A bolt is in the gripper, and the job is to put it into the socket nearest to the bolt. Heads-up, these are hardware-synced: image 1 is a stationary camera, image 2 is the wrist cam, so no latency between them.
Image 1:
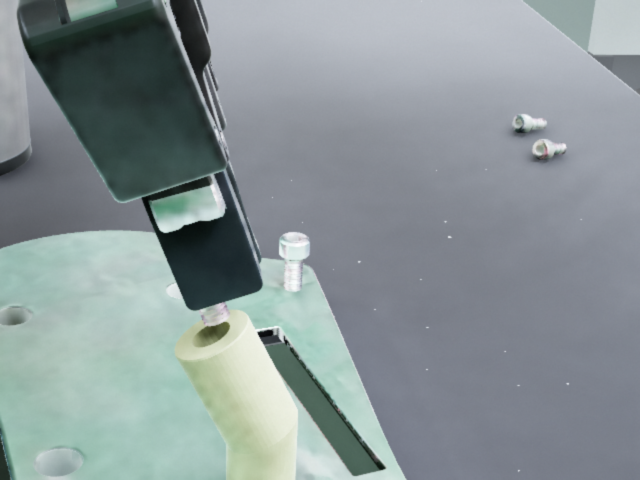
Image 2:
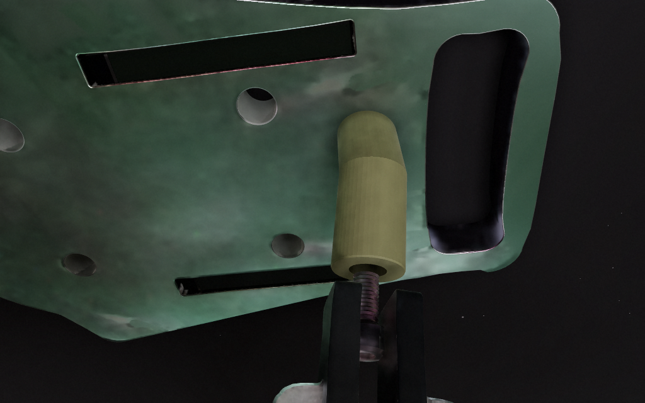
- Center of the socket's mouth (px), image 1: x=210, y=334
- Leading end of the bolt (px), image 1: x=216, y=318
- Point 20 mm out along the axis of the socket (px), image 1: x=179, y=276
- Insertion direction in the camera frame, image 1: [0.39, 0.82, 0.41]
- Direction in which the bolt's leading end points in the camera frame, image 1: [0.31, 0.86, 0.41]
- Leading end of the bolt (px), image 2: x=366, y=276
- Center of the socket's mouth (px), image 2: x=367, y=270
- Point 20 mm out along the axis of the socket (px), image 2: x=364, y=335
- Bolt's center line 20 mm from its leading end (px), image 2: x=363, y=343
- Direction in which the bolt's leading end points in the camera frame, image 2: [0.08, -0.84, 0.54]
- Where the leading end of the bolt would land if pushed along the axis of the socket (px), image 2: x=366, y=266
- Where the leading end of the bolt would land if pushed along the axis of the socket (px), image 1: x=222, y=327
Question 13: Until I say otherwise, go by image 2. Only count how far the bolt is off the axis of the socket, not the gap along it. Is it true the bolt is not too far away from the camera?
Yes
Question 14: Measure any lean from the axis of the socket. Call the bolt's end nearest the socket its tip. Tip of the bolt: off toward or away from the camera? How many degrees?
Away, 5.1°
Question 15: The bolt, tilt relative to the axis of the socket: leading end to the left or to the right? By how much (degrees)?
Left, 0.9°
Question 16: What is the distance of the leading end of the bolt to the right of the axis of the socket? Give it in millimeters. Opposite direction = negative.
-0.4
